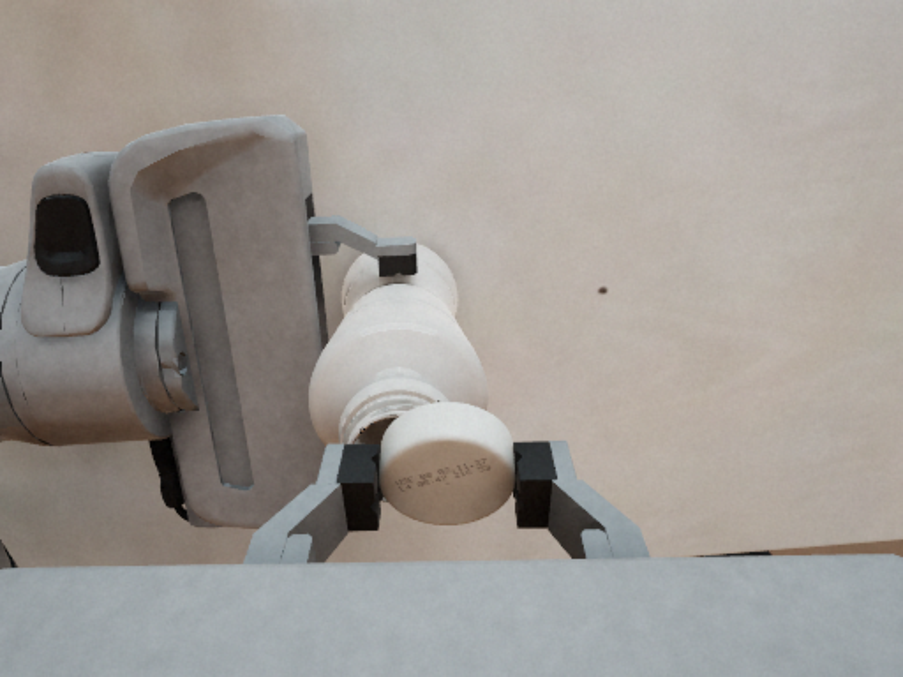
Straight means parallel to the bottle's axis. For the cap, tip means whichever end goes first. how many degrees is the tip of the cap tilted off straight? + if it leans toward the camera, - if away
+14.7°

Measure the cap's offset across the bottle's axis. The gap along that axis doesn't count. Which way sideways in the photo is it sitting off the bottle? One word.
right

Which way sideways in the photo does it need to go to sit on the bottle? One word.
left

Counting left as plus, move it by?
14.6 mm

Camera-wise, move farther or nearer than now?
Farther

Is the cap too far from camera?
No

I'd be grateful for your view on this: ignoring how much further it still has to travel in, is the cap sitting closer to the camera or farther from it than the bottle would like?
closer

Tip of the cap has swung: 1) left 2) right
2
